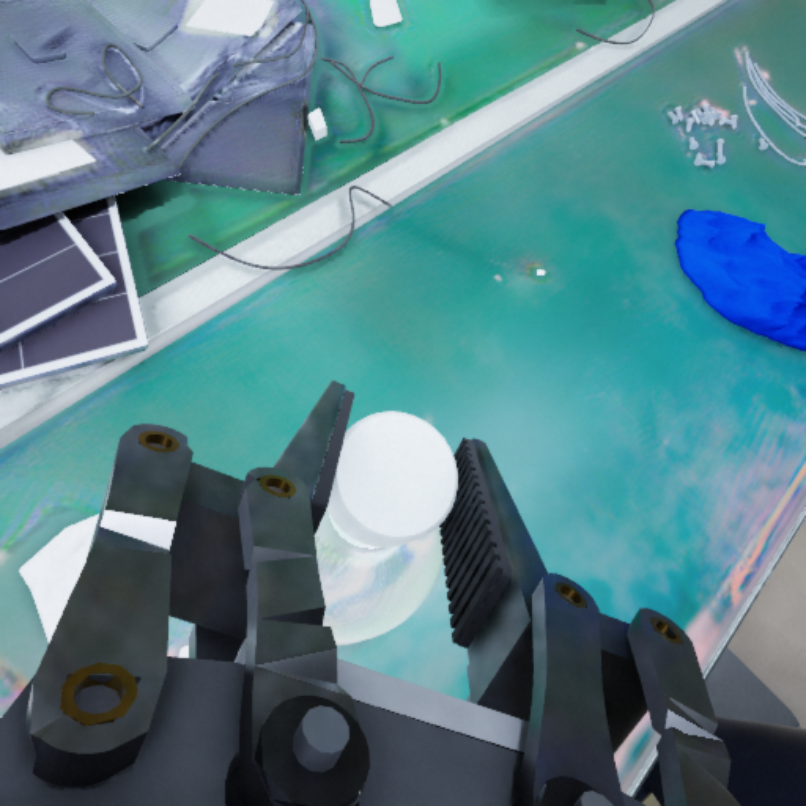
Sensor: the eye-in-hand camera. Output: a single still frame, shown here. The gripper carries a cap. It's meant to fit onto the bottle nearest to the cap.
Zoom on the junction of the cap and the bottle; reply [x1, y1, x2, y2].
[290, 350, 540, 600]
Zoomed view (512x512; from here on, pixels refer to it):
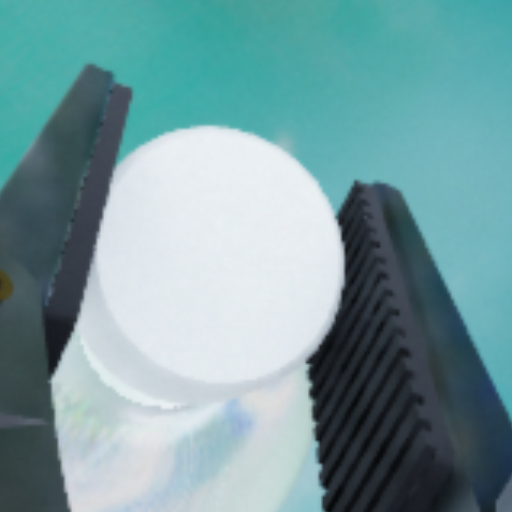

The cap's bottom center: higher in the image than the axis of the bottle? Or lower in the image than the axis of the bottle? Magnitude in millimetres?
3 mm lower

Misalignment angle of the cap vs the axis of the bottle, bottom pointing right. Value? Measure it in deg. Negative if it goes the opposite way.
-6

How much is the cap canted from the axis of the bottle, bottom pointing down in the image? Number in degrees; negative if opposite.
-7

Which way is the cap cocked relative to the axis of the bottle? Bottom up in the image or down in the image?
Up

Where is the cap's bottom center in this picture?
(190, 274)

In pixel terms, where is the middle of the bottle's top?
(166, 319)

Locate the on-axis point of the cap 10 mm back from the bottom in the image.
(208, 263)

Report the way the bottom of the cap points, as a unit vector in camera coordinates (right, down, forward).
[-0.26, 0.29, 0.92]

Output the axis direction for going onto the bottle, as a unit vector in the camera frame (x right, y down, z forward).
[-0.16, 0.42, 0.89]

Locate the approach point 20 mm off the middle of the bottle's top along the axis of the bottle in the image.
(179, 287)

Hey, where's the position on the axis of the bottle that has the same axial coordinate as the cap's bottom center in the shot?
(193, 253)

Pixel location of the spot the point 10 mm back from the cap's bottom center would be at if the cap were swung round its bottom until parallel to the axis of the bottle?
(200, 253)

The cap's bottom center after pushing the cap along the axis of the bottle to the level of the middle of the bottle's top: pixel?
(163, 337)
